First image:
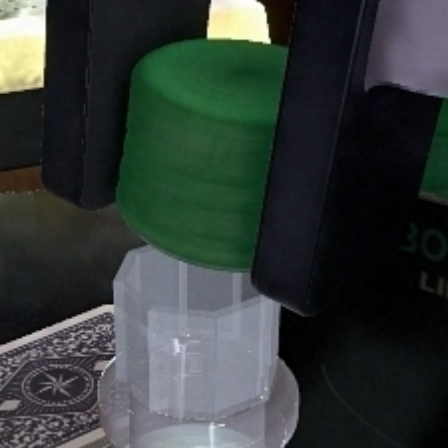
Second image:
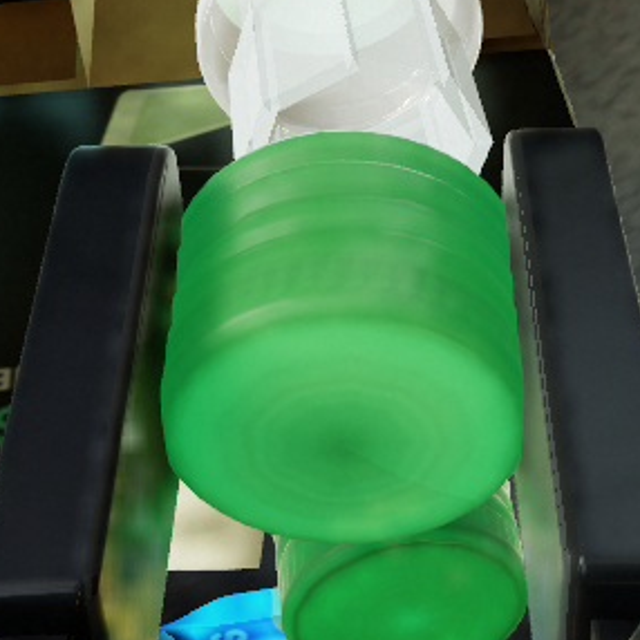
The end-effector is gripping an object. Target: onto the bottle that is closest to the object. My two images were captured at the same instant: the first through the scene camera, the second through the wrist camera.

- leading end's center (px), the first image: (224, 220)
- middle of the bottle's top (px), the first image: (198, 274)
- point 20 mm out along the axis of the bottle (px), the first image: (199, 117)
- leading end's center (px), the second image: (347, 243)
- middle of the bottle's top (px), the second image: (364, 161)
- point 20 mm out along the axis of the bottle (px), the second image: (399, 349)
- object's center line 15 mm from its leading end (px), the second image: (345, 404)
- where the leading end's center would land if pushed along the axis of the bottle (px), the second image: (337, 183)
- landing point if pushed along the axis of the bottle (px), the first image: (223, 273)

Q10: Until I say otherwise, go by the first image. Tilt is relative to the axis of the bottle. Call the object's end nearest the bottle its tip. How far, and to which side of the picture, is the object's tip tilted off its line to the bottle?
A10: 7° to the left

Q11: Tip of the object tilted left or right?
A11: Left

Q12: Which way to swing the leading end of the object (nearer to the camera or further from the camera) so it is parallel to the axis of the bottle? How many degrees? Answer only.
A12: nearer, 2°

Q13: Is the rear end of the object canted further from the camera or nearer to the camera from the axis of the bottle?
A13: nearer

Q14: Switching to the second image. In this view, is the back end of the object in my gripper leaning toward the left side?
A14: Yes

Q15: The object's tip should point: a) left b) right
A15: a
